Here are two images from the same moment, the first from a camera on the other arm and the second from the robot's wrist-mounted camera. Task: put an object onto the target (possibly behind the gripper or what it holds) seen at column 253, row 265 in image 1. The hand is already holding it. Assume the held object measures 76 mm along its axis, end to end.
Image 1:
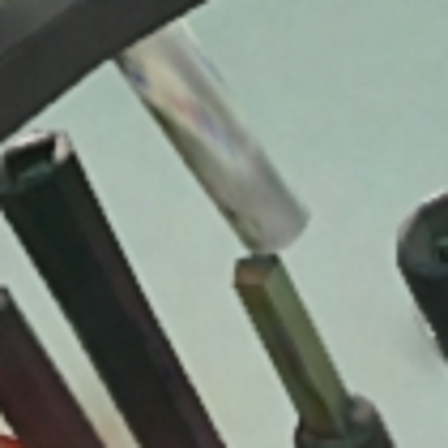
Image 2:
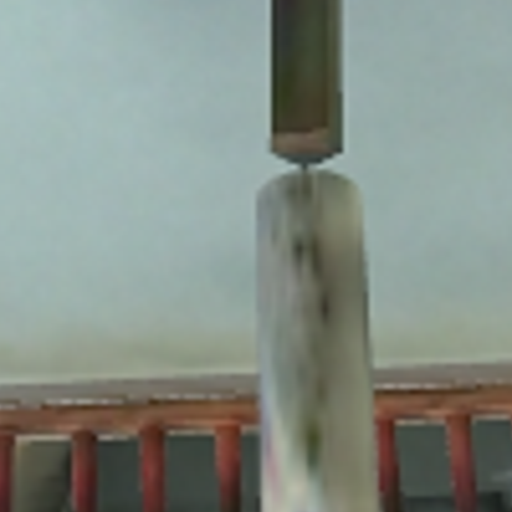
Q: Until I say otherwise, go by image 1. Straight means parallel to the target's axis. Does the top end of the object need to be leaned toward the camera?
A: No
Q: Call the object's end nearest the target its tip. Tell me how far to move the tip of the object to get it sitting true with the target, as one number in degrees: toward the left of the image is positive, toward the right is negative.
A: 6°
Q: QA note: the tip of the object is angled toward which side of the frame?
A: Right
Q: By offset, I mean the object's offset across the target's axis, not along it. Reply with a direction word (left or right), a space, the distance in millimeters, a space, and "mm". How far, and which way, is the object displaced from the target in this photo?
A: right 6 mm
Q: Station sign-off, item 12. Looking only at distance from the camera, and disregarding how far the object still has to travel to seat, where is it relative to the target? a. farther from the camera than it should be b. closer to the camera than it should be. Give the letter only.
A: a
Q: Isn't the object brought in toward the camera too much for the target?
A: No
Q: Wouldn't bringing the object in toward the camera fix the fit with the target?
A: Yes
